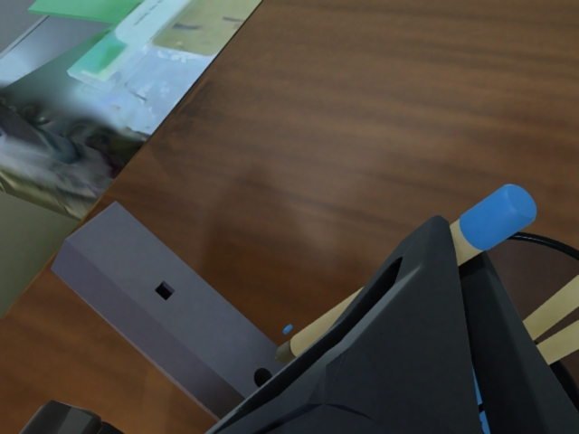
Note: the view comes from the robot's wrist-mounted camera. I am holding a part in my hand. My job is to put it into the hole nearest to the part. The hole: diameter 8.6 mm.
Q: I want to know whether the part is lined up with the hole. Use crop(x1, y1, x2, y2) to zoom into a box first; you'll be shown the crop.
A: crop(180, 280, 330, 430)
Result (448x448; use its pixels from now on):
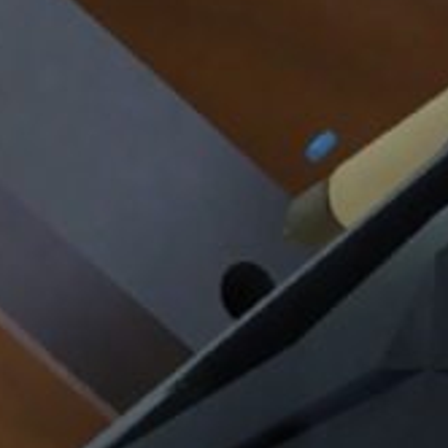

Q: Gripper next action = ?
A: Tilt the part's tail end 6° away from the viewer, pivoting on its leading end. Move the part 3.3 mm toward the bottom of the picture and 4.1 mm away from the viewer. Then guide it straight in.

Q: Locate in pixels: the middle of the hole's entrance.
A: [249, 293]

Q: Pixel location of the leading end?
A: [285, 238]

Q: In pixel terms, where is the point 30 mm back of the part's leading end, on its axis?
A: [404, 159]

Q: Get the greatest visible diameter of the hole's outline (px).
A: 67 px

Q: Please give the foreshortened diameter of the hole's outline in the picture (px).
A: 54 px

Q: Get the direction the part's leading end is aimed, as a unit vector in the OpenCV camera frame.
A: [-0.45, 0.49, 0.75]

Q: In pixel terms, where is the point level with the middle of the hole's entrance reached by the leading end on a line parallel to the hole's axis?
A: [214, 285]

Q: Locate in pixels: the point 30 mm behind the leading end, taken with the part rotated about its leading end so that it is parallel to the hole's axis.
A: [422, 149]

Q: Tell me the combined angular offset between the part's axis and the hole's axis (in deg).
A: 6°
